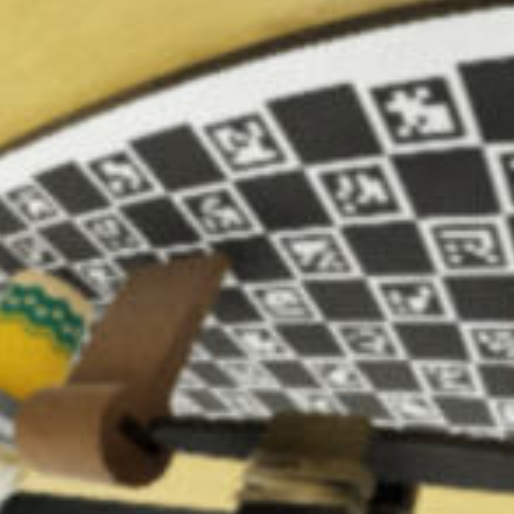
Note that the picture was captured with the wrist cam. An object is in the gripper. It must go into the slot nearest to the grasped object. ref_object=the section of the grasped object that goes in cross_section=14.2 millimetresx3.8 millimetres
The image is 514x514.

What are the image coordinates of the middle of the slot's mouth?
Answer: x=140, y=436

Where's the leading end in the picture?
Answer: x=158, y=434

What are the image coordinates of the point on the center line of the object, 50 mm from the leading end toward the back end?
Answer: x=325, y=450

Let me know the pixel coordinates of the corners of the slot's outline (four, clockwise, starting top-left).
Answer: x=124, y=411, x=163, y=442, x=155, y=459, x=115, y=429

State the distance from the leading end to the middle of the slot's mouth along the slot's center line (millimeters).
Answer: 1.4 mm

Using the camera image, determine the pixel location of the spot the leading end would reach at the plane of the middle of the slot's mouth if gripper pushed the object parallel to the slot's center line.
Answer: x=154, y=434

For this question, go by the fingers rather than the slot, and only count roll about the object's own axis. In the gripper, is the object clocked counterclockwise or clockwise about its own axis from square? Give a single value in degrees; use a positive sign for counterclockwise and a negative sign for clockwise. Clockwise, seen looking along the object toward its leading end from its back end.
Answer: -5.3

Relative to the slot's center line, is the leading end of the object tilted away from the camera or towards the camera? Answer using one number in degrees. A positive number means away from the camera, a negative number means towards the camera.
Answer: -0.1

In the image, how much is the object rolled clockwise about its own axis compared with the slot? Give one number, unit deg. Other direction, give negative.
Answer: 3.6

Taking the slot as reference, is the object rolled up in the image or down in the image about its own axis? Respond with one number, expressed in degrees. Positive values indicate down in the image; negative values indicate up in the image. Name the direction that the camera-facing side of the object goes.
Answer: -3.6

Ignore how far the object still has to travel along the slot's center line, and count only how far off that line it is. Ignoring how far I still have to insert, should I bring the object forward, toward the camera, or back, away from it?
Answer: I should bring it forward.

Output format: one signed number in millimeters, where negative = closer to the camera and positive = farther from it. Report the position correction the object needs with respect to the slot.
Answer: -4.9

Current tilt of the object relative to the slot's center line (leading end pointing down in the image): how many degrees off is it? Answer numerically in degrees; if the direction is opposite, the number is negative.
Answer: -1.1

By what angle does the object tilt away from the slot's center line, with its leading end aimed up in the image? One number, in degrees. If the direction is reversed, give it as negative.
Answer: 1.1
